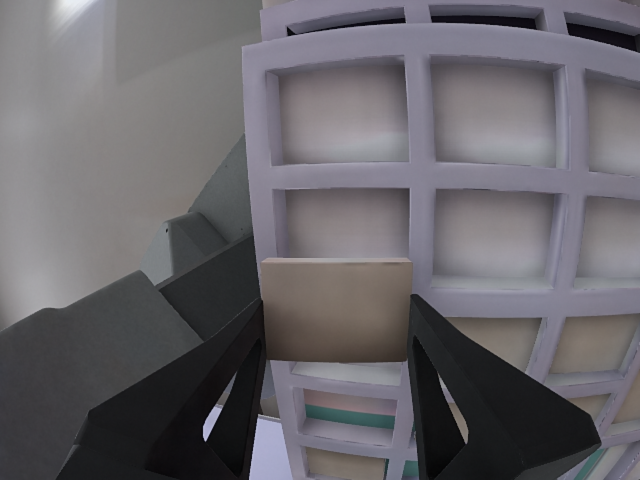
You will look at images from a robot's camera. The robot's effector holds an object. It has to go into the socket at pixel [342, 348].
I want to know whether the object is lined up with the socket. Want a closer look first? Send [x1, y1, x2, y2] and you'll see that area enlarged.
[210, 80, 600, 470]
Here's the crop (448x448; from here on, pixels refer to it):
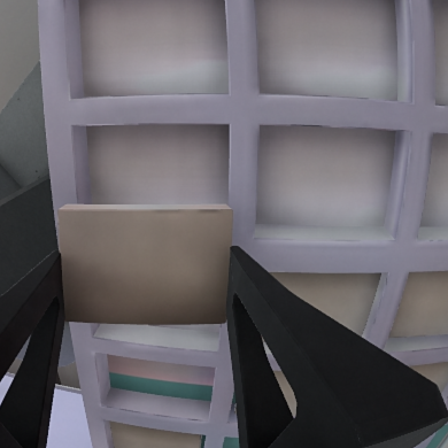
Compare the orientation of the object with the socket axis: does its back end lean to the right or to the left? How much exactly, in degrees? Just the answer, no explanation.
8° right
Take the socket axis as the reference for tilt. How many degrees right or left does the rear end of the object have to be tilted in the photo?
8° left.
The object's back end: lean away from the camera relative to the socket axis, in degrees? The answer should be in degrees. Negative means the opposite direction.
-14
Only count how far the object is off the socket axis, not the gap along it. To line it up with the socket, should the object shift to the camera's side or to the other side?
the other side
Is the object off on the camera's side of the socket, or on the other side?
the camera's side
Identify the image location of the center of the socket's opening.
(152, 308)
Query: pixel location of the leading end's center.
(145, 260)
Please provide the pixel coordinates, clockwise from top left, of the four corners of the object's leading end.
(64, 204), (227, 203), (221, 310), (70, 309)
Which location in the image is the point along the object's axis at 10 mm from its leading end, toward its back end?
(144, 270)
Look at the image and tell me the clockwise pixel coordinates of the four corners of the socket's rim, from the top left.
(83, 258), (225, 270), (217, 352), (92, 336)
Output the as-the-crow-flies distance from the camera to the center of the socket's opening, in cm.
15.3 cm
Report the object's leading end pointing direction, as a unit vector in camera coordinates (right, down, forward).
[0.08, -0.10, 0.99]
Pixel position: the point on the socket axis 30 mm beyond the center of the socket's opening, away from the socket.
(132, 356)
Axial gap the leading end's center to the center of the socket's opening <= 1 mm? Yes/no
No
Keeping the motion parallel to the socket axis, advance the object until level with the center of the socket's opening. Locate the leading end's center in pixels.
(156, 238)
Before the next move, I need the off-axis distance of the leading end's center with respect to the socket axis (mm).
32.0
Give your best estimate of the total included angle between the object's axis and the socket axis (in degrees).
16
